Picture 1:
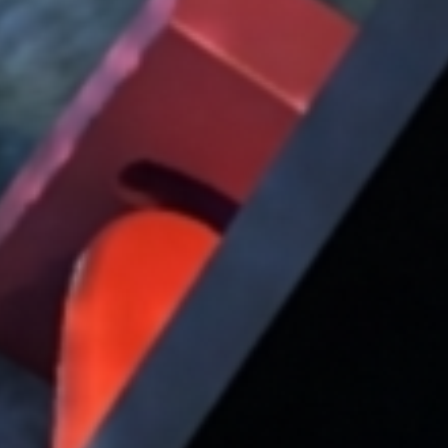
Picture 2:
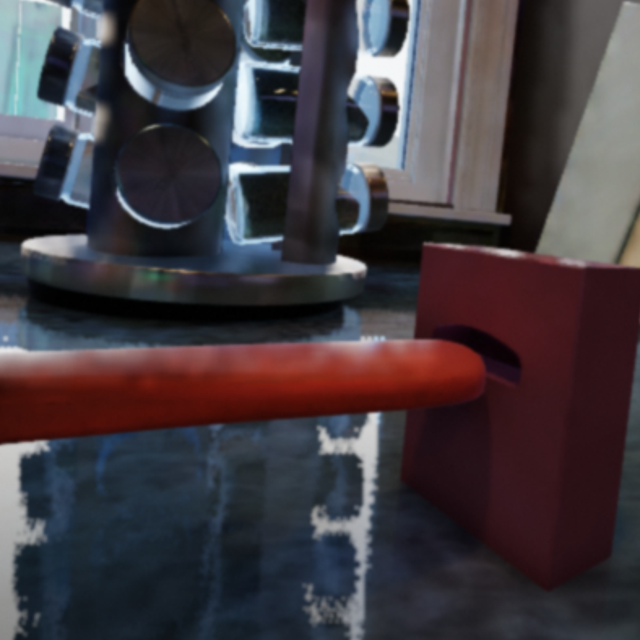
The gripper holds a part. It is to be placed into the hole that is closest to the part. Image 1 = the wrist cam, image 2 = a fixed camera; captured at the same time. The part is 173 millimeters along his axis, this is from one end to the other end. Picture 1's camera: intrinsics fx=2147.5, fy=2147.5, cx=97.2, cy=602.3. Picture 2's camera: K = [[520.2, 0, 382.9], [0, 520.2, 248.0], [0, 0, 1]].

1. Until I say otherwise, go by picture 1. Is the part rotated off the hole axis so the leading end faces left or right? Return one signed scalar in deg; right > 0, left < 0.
-5
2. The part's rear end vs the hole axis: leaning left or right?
Right
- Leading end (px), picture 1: [191, 240]
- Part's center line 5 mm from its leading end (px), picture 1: [186, 268]
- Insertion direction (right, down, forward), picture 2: [0.81, 0.04, 0.59]
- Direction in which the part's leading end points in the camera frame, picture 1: [0.14, -0.73, 0.67]
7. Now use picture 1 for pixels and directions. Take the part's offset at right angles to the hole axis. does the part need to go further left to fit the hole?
no
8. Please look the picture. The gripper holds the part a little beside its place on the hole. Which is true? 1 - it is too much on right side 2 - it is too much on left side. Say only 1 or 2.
2
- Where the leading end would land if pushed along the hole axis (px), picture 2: [467, 361]
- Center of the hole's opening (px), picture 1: [214, 222]
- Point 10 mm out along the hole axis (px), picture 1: [195, 280]
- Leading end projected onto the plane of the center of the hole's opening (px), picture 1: [193, 232]
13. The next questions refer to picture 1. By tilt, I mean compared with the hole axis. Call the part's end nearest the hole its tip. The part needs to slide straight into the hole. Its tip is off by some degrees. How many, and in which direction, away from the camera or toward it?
2 degrees, away from the camera.
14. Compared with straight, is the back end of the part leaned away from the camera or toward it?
Toward the camera
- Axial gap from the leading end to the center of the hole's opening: 1.2 mm
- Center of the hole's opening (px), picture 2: [472, 349]
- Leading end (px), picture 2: [462, 362]
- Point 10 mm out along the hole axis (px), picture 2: [431, 353]
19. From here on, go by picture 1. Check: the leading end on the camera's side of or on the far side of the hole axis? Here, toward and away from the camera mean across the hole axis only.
Far side
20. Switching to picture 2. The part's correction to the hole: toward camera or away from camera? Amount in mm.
Toward camera, 1.8 mm.
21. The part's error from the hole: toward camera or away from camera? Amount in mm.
Away from camera, 1.8 mm.
